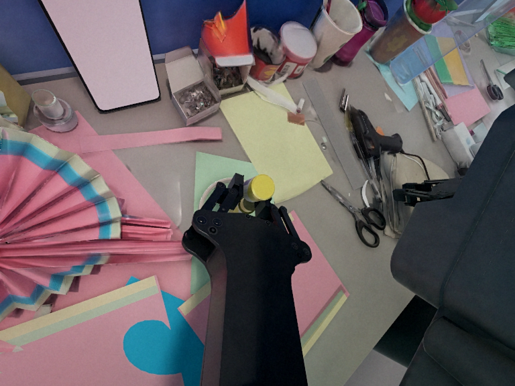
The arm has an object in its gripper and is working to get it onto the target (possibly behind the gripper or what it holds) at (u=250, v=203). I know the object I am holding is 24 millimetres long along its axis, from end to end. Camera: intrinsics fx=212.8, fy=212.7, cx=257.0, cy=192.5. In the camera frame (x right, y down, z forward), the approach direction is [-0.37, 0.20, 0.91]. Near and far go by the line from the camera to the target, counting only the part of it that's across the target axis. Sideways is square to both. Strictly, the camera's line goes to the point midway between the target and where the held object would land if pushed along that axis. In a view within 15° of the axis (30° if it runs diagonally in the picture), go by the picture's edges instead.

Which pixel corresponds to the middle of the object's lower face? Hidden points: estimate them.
(252, 190)
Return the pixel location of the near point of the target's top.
(243, 206)
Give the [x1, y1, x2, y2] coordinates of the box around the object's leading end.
[241, 178, 262, 202]
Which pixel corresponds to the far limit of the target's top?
(256, 199)
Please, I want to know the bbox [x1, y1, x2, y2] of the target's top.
[242, 195, 257, 211]
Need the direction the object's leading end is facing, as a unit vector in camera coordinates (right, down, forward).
[-0.42, 0.11, 0.90]
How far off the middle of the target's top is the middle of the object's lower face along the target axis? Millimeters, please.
Hard to tell from this far: roughly 27 to 50 mm. A closer look would settle it.
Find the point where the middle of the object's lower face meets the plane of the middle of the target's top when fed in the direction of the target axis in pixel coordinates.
(241, 196)
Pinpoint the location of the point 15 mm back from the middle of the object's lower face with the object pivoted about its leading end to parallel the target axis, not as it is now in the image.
(258, 186)
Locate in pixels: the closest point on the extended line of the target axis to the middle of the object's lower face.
(261, 197)
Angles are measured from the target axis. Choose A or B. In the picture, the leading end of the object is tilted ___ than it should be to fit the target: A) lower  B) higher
B
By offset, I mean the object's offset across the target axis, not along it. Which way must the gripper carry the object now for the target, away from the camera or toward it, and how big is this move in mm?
Away from the camera, 5.0 mm.
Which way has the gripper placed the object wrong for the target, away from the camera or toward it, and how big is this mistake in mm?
Toward the camera, 5.0 mm.
